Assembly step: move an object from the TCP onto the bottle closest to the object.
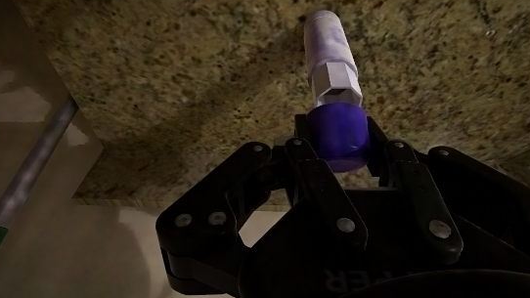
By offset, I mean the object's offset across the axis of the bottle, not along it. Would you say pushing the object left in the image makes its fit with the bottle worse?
Yes
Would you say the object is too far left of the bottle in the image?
Yes
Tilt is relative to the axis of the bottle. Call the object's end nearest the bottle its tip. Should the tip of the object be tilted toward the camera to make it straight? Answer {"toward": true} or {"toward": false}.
{"toward": false}
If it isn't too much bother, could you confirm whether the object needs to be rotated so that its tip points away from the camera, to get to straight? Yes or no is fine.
Yes
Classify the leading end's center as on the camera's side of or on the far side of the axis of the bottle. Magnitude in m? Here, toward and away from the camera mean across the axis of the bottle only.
0.000 m
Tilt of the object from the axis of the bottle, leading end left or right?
Right
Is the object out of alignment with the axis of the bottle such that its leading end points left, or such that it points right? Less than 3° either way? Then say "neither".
Right
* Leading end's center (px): (335,116)
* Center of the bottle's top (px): (338,105)
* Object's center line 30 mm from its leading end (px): (339,163)
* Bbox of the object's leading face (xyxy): [305, 100, 365, 129]
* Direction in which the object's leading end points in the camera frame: [0.00, -0.88, 0.47]
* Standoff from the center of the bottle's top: 0.009 m
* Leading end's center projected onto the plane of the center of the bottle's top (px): (333,106)
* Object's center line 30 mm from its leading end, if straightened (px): (342,155)
